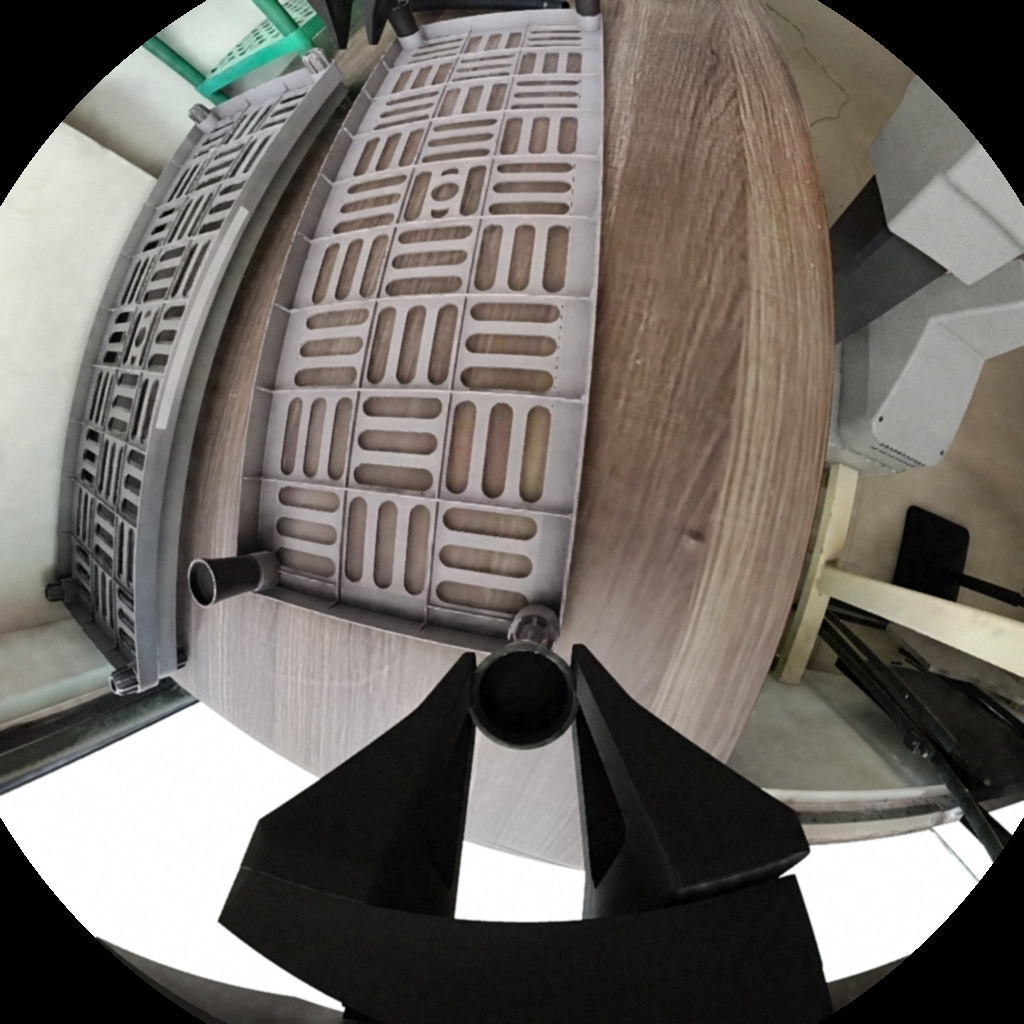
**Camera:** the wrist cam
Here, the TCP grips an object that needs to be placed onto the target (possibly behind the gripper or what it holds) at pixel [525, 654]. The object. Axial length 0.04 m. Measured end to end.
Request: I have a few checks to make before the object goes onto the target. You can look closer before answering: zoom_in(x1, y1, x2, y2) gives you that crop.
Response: zoom_in(380, 550, 640, 810)
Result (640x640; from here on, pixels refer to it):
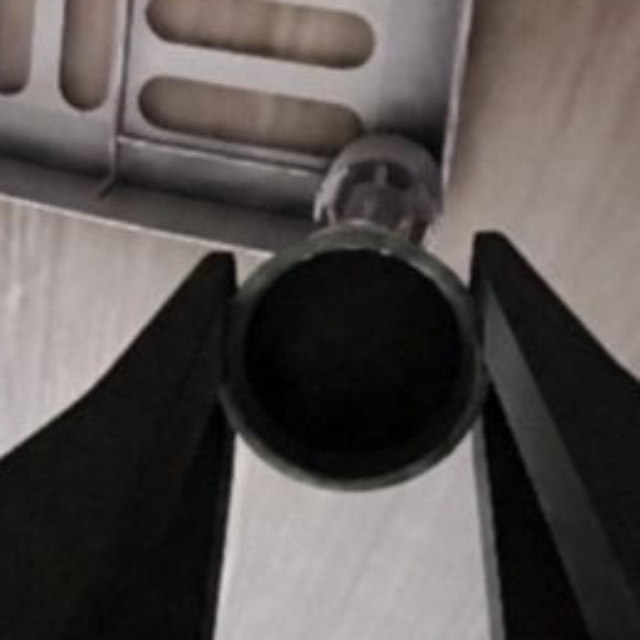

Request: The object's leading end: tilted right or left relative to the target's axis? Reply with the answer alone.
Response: left

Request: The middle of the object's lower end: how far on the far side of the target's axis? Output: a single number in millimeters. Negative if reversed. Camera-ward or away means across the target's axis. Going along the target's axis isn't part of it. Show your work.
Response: Leading end at [354, 301], target at [359, 258]
Gap along the axis ≈ 34.5 mm
Pushed straight on, it lands at [383, 221]
Its miss has a component of 42.5 px toward the camera
Scale that way ≈ 5.36 px/mm
Offset = 42.5 / 5.36 = 7.9 mm
Final answer: -7.9

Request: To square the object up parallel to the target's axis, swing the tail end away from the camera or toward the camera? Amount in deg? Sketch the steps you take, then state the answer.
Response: If it were straight, the object would be seen about 25° from end-on
It's seen about 10° from end-on
Its tail end leans 25 - 10 = 15° toward the camera, so its leading end points away from the camera
Final answer: 15° away

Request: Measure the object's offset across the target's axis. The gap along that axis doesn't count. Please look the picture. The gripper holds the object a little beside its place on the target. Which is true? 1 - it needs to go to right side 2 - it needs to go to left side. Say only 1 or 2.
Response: 2

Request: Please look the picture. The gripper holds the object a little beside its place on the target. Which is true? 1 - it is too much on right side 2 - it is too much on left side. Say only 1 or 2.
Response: 1
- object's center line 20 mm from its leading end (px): [353, 329]
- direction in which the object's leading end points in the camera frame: [0.03, 0.22, 0.97]
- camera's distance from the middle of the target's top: 17.8 cm
